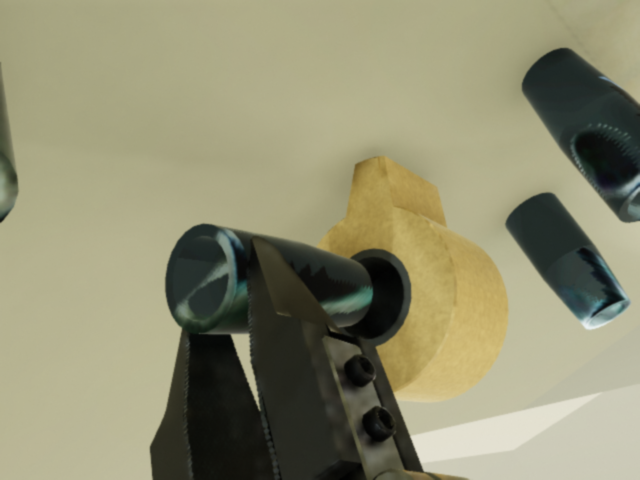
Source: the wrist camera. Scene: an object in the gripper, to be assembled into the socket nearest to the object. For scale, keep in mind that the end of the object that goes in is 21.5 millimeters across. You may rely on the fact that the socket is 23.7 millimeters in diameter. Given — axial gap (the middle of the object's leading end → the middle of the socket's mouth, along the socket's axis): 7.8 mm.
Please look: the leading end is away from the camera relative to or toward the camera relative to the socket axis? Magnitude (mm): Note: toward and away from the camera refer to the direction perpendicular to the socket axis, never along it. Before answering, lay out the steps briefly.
Leading end at (344, 292), socket at (368, 297)
Gap along the axis ≈ 7.8 mm
Pushed straight in, it lands at (361, 297)
Its miss has a component of 6.8 px away from the camera
Scale that way ≈ 2.79 px/mm
Offset = 6.8 / 2.79 = 2.4 mm
Answer: 2.4 mm away
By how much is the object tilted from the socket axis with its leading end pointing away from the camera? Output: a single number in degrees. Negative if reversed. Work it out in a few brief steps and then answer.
Leading end at (344, 292)
50 mm back along its center line: (206, 278)
If it were straight, that would be at (206, 253)
The difference has a component of 6.1 px toward the camera
At about 2.87 px/mm, that's 6.1 / 2.87 = 2.1 mm
Its tail end leans asin(2.1 / 50) = 2° that way, so its leading end points away from the camera
Answer: 2
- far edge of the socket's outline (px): (337, 288)
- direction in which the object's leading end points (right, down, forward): [0.63, 0.12, 0.77]
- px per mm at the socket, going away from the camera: 2.8
